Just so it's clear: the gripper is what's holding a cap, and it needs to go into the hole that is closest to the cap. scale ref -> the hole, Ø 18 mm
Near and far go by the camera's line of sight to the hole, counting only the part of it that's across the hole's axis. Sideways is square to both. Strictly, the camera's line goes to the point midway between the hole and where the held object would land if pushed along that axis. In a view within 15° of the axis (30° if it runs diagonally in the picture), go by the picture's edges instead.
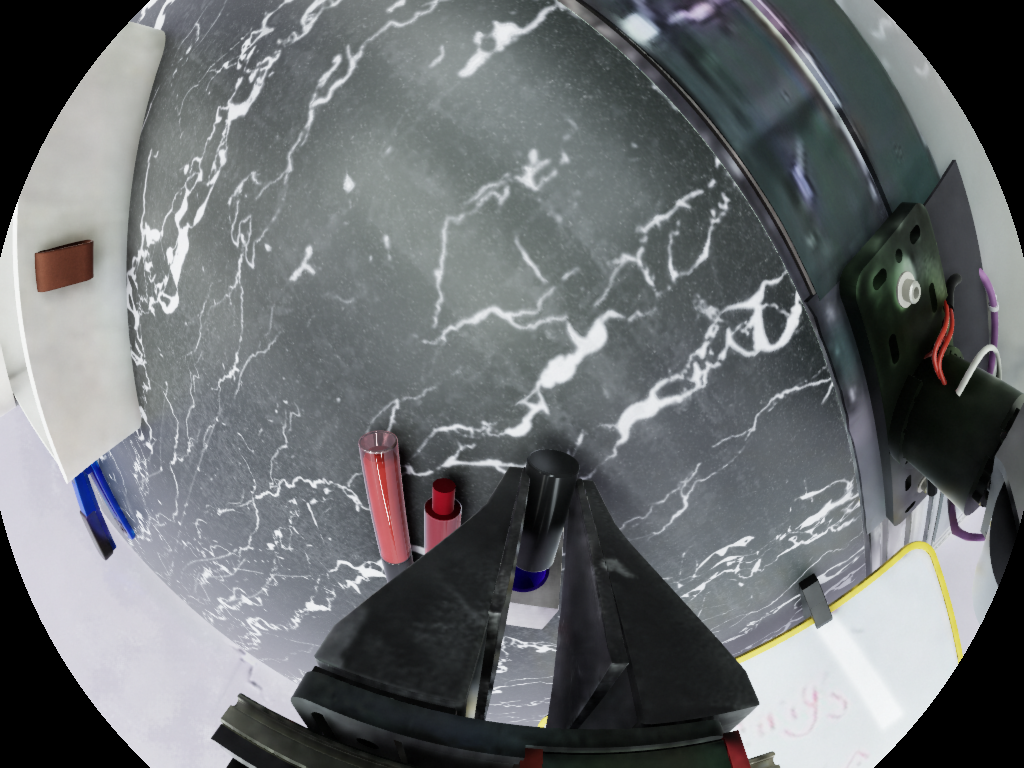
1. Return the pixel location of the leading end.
(531, 556)
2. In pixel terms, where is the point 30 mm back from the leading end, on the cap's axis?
(548, 487)
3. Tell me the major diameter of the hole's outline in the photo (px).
49 px
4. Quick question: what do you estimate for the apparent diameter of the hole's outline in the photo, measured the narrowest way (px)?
43 px
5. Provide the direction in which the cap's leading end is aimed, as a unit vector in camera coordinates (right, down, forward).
[-0.14, 0.94, 0.31]
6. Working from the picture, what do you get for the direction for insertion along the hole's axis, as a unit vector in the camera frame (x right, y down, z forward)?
[-0.14, 0.79, 0.60]
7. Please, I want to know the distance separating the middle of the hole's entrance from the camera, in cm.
13.9 cm
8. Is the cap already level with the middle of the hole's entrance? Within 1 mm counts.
No
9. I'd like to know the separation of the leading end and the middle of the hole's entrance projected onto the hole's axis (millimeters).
9.7 mm
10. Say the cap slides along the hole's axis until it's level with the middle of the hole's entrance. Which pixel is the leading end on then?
(526, 567)
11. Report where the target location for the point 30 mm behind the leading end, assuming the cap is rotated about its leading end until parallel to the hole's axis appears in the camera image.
(550, 511)
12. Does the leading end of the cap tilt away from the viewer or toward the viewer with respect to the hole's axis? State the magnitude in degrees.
Toward, 18°
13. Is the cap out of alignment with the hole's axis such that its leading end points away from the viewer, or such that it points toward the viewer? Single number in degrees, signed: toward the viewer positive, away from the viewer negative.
+18
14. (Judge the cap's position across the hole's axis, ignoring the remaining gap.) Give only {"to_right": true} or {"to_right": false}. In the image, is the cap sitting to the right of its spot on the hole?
{"to_right": true}
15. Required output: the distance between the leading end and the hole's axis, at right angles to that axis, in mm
1.7 mm
